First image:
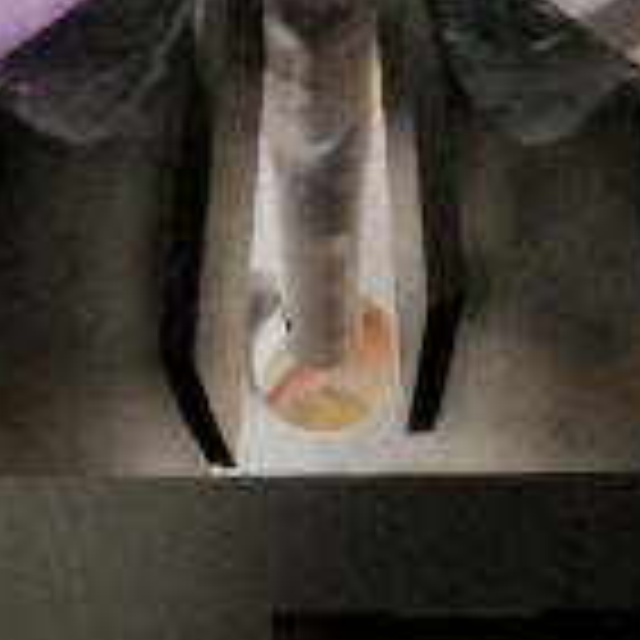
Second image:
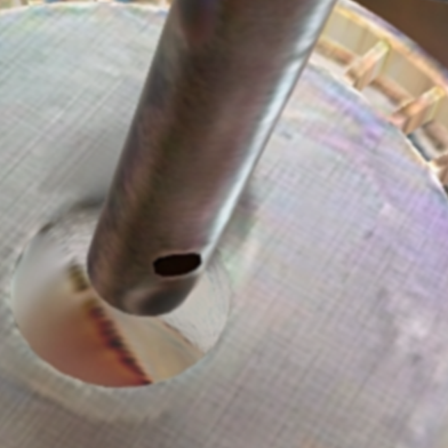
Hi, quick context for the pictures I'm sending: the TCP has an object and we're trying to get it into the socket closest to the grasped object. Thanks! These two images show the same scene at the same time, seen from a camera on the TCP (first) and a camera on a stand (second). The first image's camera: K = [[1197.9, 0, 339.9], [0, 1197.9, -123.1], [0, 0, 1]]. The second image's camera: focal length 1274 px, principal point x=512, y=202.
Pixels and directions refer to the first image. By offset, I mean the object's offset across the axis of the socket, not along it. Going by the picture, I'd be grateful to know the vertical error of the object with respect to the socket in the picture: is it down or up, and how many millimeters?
Up, 2 mm
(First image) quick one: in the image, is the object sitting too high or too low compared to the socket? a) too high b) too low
a
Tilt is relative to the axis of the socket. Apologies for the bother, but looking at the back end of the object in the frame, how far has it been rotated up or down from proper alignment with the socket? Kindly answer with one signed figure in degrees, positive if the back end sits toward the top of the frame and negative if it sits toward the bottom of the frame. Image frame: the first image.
+7.1°
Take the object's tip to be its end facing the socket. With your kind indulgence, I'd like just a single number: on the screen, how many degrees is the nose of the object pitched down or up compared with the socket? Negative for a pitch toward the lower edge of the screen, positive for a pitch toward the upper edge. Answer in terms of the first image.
-7.1°
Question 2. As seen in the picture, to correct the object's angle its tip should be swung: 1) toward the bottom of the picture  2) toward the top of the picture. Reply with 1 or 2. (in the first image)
2
